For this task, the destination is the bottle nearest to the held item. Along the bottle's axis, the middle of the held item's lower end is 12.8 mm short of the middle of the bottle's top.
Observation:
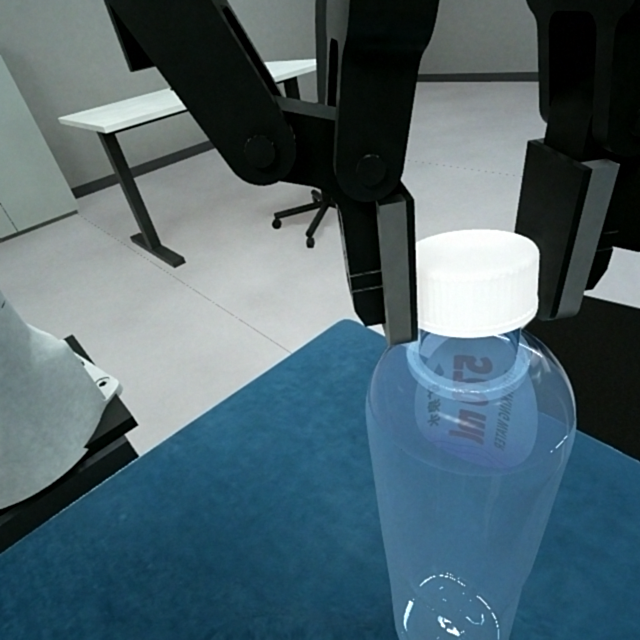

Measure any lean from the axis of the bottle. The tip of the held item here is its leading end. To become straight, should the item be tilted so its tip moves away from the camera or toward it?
It should be tilted so its tip moves away from the camera.

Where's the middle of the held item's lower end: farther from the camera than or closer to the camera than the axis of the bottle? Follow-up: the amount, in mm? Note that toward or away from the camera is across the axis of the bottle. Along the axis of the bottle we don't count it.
Farther, 2 mm

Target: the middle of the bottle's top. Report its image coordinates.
(466, 347)

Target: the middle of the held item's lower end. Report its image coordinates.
(467, 304)

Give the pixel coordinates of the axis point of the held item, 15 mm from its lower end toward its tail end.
(466, 249)

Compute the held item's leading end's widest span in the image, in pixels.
134 px

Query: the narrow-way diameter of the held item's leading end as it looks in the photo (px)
59 px

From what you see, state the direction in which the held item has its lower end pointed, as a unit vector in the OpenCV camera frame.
[0.17, 0.87, 0.46]

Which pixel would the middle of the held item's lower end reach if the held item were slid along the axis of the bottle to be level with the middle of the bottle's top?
(464, 342)
